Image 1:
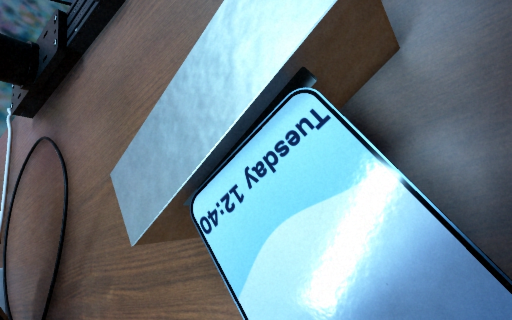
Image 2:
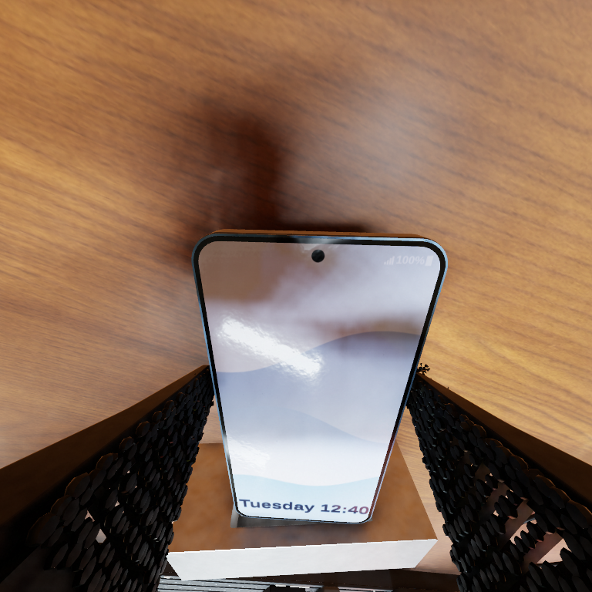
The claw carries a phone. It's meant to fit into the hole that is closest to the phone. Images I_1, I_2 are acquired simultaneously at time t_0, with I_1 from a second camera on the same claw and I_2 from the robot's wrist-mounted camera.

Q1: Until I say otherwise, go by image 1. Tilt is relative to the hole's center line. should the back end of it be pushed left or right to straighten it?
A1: left
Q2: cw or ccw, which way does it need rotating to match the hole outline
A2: ccw
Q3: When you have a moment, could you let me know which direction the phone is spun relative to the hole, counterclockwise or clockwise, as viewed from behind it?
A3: Clockwise
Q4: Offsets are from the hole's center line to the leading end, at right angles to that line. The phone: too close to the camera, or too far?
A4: Too close
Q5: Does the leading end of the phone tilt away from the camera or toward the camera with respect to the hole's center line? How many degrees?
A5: toward, 3 deg
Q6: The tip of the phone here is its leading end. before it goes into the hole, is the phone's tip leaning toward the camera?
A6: yes
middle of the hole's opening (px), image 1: (244, 147)
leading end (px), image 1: (242, 148)
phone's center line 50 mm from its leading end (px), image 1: (316, 250)
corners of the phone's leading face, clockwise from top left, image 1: (295, 85), (303, 92), (201, 197), (189, 197)
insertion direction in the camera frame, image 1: [-0.49, -0.72, 0.49]
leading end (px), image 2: (302, 512)
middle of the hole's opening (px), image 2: (301, 509)
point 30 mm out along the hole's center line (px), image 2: (303, 484)
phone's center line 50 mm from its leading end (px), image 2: (305, 459)
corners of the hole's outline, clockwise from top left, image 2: (234, 497), (366, 492), (373, 521), (229, 528)
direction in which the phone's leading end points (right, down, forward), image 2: [-0.02, 0.91, 0.41]
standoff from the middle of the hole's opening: 0.7 mm
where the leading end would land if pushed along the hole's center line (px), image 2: (301, 512)
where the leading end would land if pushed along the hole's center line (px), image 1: (242, 146)
